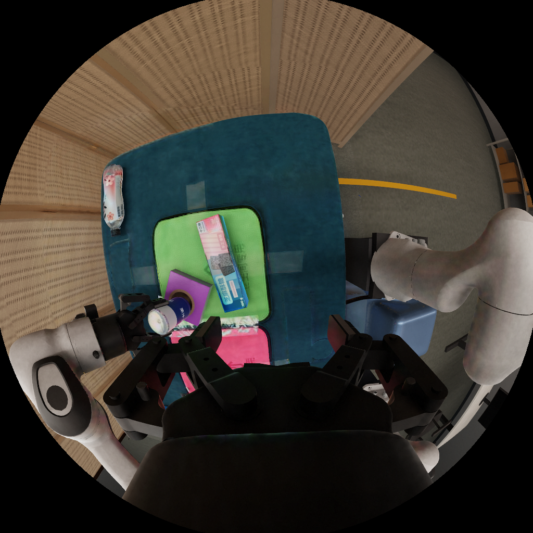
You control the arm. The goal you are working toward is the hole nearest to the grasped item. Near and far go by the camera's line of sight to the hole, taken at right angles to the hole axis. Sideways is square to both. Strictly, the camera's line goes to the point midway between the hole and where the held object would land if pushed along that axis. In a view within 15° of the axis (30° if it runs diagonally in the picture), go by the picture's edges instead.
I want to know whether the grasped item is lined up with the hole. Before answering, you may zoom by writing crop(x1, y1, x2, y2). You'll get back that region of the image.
crop(120, 250, 220, 350)
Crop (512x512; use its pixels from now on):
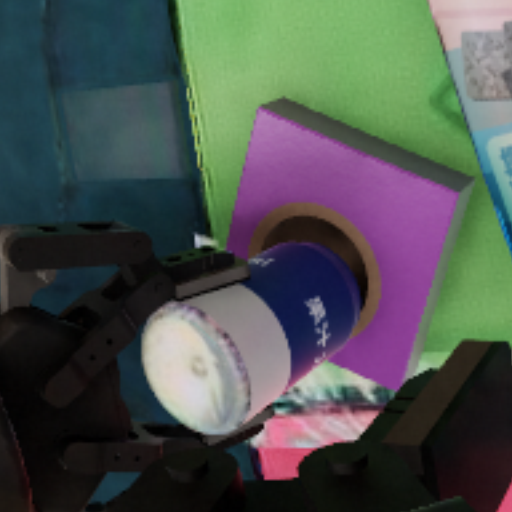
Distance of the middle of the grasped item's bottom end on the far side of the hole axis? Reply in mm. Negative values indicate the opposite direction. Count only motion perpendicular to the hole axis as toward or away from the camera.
-2.0
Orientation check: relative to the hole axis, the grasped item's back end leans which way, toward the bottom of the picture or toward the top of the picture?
Up
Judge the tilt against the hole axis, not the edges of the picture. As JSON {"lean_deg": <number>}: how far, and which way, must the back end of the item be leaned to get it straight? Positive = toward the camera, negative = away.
{"lean_deg": 6}
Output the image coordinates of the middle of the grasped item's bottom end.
[316, 291]
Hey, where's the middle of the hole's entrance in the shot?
[312, 274]
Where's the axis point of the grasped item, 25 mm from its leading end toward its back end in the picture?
[288, 310]
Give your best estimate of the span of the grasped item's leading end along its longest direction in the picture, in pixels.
105
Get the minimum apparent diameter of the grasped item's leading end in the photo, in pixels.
78
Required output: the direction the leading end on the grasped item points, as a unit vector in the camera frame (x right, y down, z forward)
[0.13, -0.15, 0.98]
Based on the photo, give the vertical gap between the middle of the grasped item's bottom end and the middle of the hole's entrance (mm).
10.0
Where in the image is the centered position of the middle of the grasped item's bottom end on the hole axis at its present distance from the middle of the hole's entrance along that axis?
[303, 281]
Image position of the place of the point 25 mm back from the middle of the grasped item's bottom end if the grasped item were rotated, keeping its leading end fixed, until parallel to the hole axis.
[294, 311]
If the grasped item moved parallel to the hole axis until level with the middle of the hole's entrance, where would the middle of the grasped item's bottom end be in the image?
[325, 284]
